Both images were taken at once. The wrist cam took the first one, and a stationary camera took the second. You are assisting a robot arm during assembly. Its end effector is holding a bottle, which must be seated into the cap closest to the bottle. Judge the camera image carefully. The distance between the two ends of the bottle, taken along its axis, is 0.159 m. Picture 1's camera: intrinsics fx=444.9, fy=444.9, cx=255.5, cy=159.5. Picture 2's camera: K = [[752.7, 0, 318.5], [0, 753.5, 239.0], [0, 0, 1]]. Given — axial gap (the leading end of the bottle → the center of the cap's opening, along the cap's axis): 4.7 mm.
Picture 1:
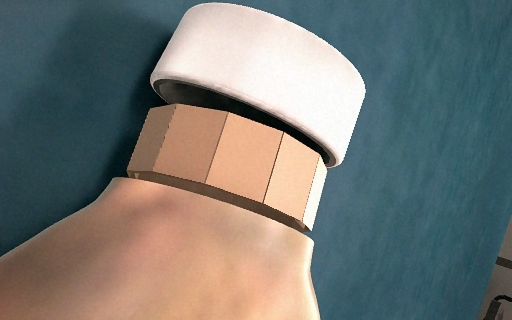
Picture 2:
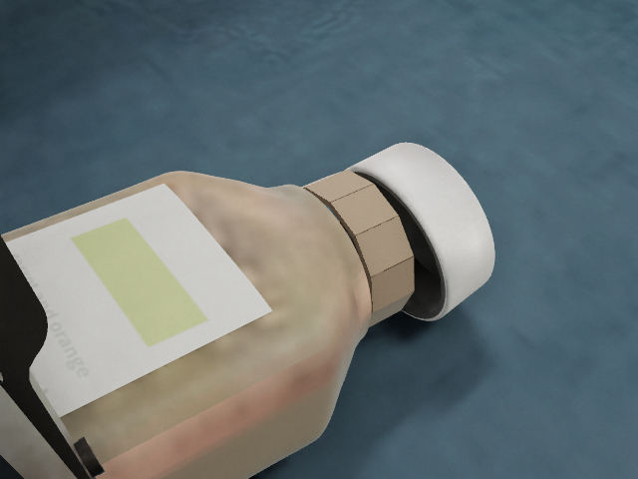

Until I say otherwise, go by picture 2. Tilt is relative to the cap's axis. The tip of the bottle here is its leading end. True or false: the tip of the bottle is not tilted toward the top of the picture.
True
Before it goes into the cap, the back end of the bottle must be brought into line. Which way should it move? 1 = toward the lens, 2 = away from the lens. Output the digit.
2
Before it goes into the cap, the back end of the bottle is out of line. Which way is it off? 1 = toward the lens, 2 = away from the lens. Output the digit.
1
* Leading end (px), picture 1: (236, 146)
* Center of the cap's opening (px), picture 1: (244, 127)
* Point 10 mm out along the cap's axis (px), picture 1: (224, 172)
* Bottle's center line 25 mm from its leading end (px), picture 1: (196, 274)
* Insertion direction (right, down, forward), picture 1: [0.39, -0.91, 0.14]
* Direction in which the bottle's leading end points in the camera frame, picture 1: [0.28, -0.93, 0.25]
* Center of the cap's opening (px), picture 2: (387, 247)
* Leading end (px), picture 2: (364, 242)
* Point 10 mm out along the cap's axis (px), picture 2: (354, 267)
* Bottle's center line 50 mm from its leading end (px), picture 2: (172, 332)
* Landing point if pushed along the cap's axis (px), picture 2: (379, 232)
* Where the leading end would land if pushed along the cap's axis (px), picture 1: (246, 124)
